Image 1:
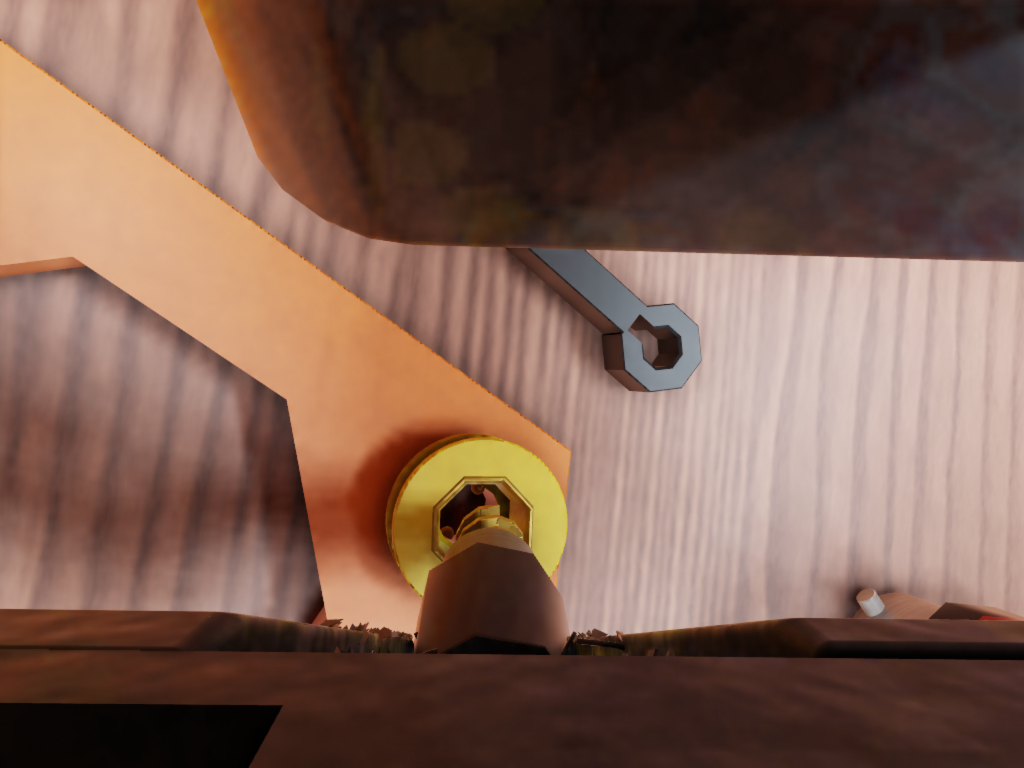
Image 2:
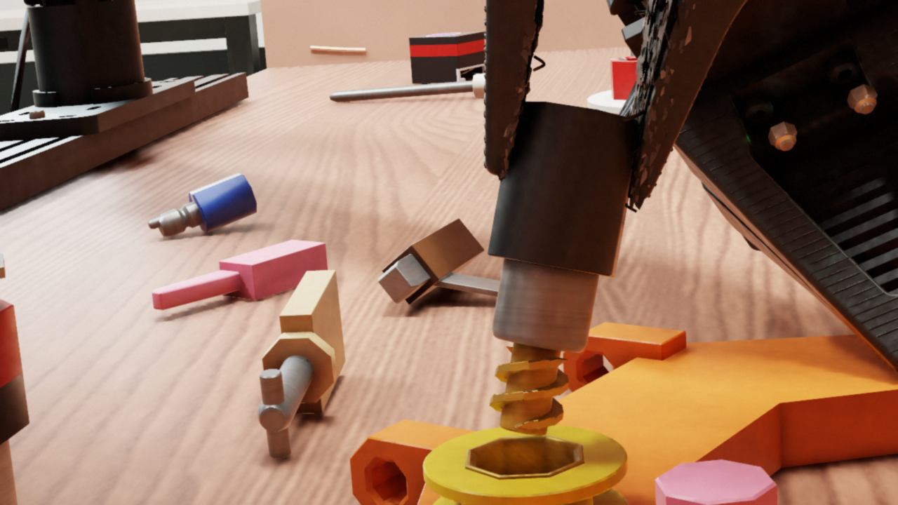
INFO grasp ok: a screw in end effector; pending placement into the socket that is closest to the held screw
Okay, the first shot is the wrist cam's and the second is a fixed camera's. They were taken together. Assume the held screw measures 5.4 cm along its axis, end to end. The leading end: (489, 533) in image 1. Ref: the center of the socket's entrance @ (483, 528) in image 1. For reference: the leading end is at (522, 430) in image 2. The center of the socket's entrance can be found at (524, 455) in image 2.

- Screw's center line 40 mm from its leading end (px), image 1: (490, 653)
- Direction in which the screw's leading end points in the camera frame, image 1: [-0.03, -0.23, 0.97]
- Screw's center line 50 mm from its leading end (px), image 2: (574, 134)
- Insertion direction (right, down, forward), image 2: [0.07, 0.98, 0.21]
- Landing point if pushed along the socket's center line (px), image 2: (524, 454)
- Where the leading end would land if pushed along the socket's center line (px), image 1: (483, 529)

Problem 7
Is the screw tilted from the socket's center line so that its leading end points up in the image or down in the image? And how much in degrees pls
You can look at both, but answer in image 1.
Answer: Up, 12 degrees

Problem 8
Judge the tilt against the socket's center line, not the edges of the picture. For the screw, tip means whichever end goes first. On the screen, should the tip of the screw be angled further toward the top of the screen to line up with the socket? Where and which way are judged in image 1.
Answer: No

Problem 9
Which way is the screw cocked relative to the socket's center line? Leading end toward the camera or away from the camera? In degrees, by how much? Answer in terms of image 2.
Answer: Toward, 13 degrees

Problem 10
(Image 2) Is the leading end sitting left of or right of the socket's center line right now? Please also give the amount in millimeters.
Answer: Left, 0.1 mm
